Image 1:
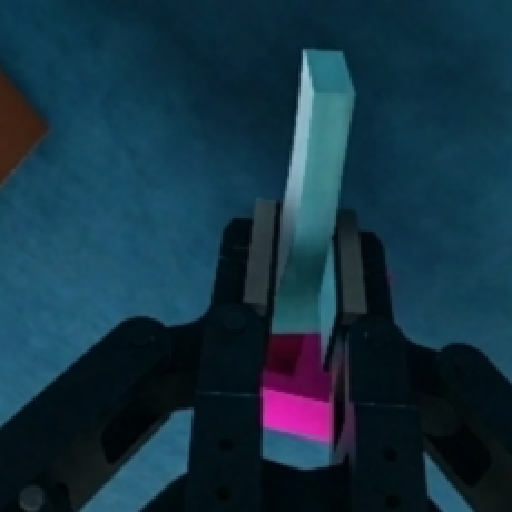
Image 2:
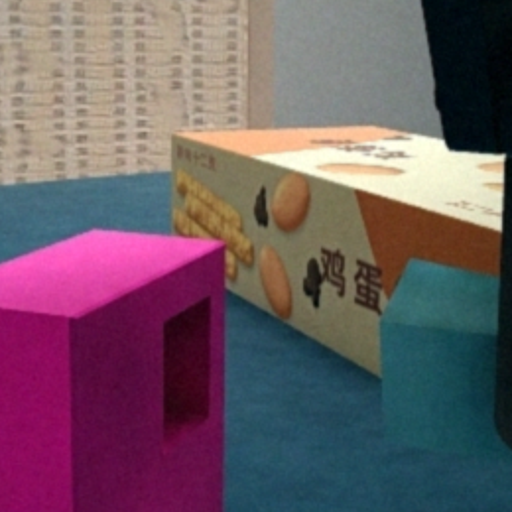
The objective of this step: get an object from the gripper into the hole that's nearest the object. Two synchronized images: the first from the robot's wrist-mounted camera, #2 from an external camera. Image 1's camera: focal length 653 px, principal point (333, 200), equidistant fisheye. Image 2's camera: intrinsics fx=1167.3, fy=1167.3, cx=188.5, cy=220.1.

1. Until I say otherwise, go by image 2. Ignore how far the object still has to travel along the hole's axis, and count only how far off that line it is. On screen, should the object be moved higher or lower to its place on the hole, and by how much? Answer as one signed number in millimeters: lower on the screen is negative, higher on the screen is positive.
-7.1 mm
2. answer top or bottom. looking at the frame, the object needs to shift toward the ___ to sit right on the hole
bottom
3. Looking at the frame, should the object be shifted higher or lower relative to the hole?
Lower
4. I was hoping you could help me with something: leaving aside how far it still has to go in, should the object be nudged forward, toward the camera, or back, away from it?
back
